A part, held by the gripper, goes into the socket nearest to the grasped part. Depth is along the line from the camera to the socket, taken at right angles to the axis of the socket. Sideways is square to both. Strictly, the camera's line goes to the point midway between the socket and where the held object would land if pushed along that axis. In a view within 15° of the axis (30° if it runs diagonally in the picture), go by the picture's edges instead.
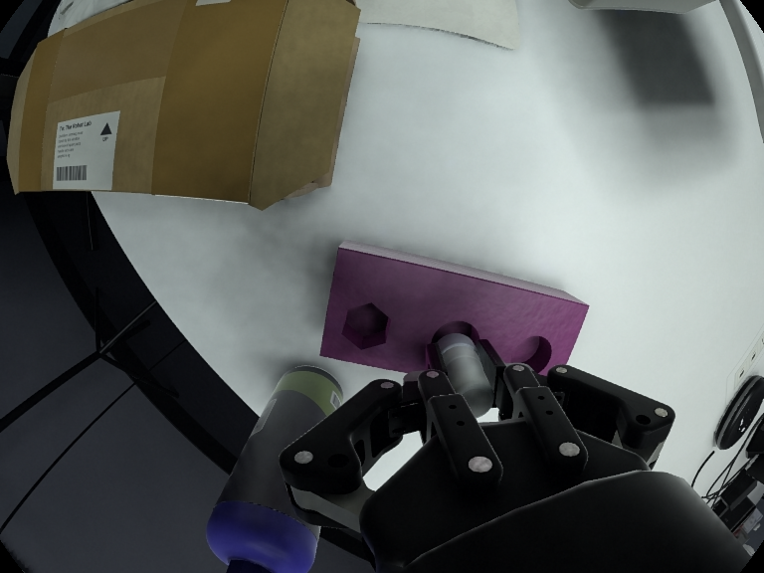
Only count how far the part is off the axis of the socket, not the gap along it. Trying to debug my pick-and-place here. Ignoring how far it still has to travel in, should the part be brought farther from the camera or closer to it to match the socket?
Closer
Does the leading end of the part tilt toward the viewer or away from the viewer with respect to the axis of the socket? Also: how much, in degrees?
3° away
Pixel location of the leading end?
(453, 353)
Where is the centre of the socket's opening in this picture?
(455, 344)
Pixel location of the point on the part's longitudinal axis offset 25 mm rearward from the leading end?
(462, 374)
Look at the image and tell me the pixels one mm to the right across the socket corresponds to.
1.8
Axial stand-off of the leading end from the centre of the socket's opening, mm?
1 mm
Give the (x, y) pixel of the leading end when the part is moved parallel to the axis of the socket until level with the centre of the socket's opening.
(453, 352)
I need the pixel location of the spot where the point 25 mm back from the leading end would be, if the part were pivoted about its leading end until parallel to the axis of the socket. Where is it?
(463, 376)
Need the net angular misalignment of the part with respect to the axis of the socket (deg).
3
